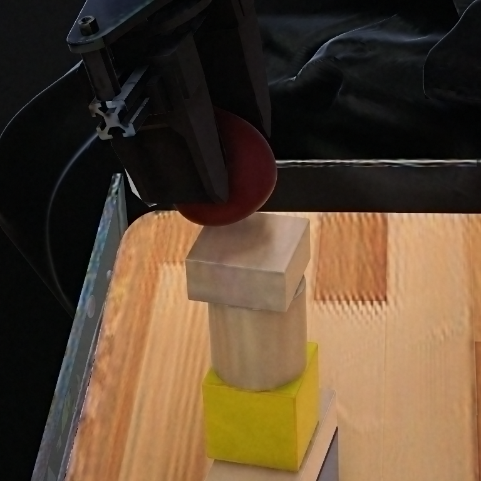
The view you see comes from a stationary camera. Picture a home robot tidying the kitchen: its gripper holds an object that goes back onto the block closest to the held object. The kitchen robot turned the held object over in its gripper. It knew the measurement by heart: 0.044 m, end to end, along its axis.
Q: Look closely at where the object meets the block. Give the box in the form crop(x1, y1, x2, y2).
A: crop(90, 100, 360, 370)
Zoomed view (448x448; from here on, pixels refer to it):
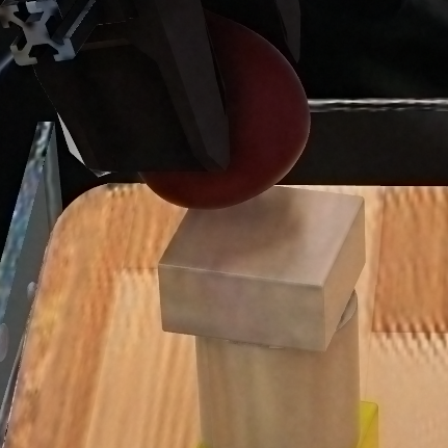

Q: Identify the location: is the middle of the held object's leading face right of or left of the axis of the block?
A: left

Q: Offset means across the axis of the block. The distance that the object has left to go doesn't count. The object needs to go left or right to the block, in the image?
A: Right
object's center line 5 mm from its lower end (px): (231, 153)
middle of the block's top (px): (262, 228)

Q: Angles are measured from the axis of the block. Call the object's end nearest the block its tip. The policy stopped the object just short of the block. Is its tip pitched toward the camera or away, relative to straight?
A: Its tip is pitched toward the camera.

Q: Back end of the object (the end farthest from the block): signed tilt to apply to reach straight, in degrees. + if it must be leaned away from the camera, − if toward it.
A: -7.6°
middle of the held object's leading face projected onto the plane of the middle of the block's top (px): (245, 223)
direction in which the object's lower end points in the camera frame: [0.41, 0.82, 0.40]

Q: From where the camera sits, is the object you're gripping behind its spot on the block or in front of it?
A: Behind

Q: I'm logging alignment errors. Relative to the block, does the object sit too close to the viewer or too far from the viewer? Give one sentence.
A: It sits too far from the viewer.
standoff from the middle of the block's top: 9.6 mm
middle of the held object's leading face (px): (243, 177)

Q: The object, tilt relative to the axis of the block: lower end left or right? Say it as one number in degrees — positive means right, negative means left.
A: 21.7
